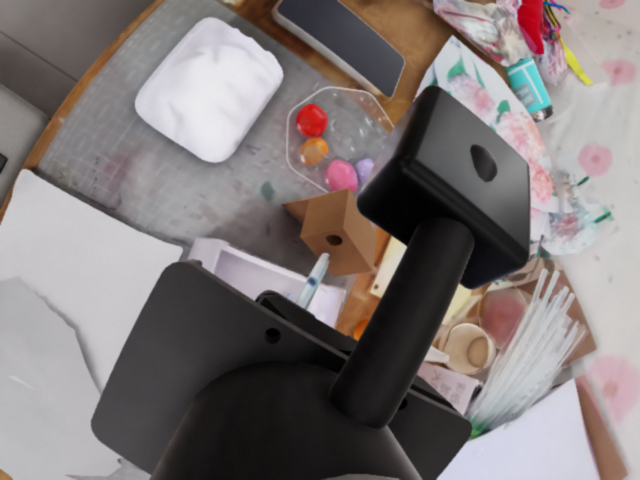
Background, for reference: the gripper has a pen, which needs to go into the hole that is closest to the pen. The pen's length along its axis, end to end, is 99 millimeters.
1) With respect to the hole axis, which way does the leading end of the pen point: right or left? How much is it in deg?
Right, 13 degrees
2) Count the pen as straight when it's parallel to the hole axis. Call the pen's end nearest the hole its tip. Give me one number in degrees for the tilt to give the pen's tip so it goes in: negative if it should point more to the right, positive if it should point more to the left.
+13°
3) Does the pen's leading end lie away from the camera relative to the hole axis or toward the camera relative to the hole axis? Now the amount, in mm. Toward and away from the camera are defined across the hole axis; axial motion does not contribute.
Away, 13.7 mm
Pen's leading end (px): (327, 255)
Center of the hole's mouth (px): (333, 240)
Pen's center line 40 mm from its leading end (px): (302, 302)
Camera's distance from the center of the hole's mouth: 21.0 cm
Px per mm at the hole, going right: 1.5
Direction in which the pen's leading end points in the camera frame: [0.38, -0.69, 0.61]
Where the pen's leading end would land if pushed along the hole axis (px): (327, 251)
